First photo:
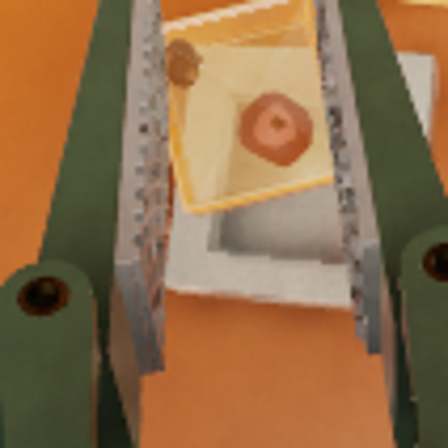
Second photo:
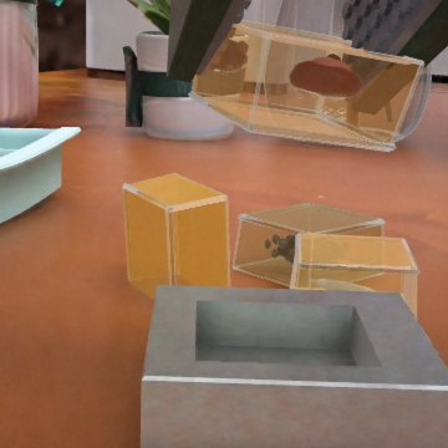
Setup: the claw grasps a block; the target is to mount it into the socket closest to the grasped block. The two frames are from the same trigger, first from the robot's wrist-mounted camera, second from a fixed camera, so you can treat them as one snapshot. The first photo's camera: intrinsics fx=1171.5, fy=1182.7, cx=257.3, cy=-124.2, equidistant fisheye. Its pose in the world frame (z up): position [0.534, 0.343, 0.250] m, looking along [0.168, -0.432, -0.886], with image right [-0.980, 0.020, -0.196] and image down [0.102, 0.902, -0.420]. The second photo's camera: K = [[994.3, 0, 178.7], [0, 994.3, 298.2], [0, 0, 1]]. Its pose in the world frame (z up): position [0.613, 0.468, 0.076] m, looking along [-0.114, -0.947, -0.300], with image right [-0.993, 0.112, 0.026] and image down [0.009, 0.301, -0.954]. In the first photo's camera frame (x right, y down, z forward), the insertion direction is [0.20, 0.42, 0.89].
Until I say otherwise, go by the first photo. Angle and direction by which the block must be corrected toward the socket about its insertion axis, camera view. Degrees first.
20.3° clockwise
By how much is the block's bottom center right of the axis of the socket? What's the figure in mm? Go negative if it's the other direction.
-0.5
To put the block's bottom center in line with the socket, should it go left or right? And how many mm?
right, 0.5 mm
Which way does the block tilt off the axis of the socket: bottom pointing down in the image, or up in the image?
up
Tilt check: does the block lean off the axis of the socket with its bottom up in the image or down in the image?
up
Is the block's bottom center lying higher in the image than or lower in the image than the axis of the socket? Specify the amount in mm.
higher, 3.7 mm
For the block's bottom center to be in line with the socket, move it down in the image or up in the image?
down
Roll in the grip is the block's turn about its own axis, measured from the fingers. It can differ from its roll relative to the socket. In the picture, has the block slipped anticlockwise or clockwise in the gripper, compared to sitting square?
anticlockwise
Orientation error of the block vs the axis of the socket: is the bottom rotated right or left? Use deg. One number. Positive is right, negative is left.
-9.2
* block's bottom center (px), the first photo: (252, 116)
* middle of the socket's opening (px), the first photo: (291, 176)
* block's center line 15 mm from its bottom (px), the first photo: (249, 97)
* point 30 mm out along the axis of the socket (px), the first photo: (263, 146)
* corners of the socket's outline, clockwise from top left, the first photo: (226, 91), (376, 100), (361, 265), (206, 251)
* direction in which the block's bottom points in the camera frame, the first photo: [0.04, 0.40, 0.92]
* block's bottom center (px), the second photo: (286, 125)
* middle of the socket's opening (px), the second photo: (281, 330)
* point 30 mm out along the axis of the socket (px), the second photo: (290, 170)
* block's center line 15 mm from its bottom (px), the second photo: (305, 40)
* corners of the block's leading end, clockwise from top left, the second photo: (185, 98), (318, 118), (397, 154), (246, 133)
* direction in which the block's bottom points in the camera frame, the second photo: [-0.19, 0.93, 0.31]
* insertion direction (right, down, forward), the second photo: [-0.03, 0.95, 0.30]
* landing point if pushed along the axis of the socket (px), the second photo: (274, 324)
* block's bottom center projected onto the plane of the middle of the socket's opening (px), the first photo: (289, 159)
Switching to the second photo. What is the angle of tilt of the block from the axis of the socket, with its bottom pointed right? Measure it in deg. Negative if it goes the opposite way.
-9.4
